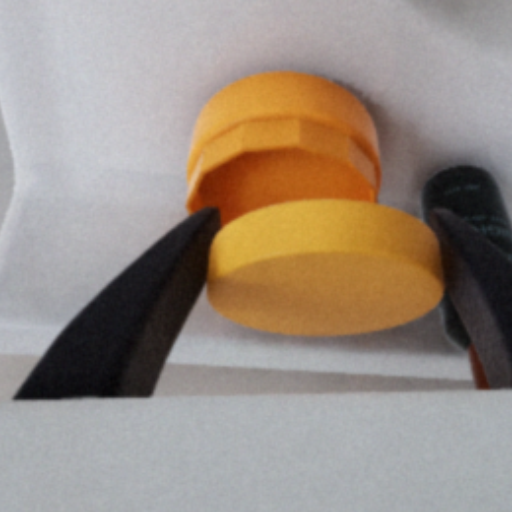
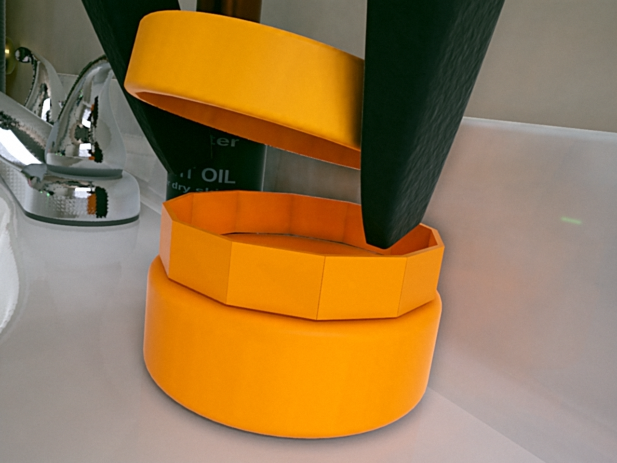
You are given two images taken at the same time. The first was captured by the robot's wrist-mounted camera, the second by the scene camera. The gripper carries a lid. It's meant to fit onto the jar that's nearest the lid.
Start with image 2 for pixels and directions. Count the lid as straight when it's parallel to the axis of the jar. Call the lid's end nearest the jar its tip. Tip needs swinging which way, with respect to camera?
Away from the camera.
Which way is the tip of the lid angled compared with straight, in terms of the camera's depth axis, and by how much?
Toward the camera, 8.2°
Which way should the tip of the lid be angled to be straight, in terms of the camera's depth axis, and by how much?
Away from the camera, 8.2°
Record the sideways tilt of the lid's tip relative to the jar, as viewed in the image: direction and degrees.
Left, 9.0°
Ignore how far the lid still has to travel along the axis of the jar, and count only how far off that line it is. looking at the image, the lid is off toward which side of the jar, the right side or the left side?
the left side
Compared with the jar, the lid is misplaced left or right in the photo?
Left
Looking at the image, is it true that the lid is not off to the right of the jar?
Yes
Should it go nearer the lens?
Yes
